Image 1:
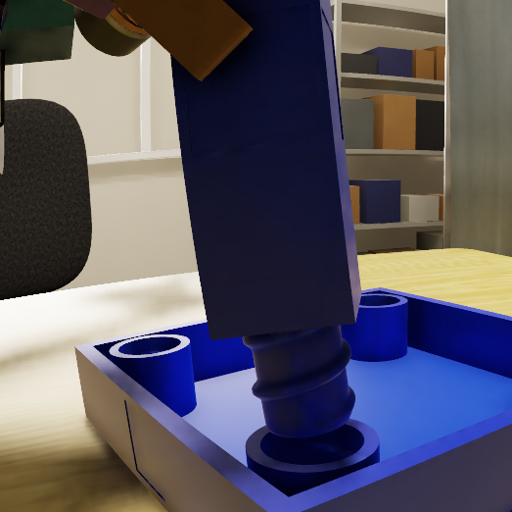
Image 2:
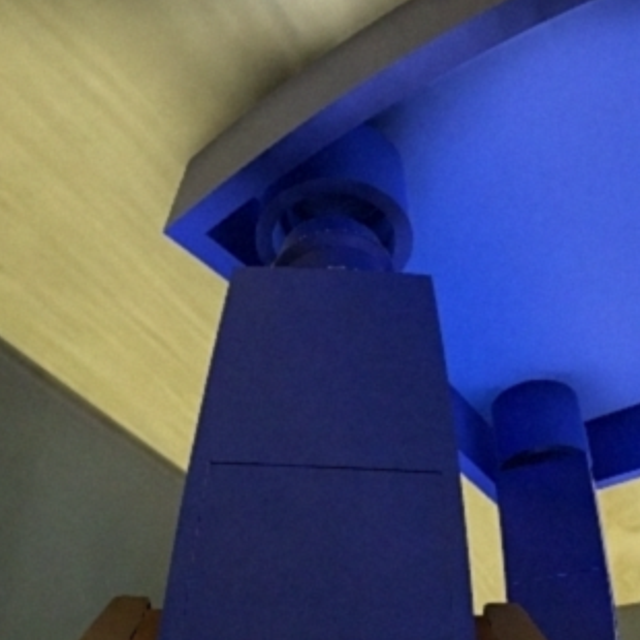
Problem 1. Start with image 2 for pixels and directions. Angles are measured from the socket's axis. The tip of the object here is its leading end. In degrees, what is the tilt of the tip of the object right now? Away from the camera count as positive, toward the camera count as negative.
+6°
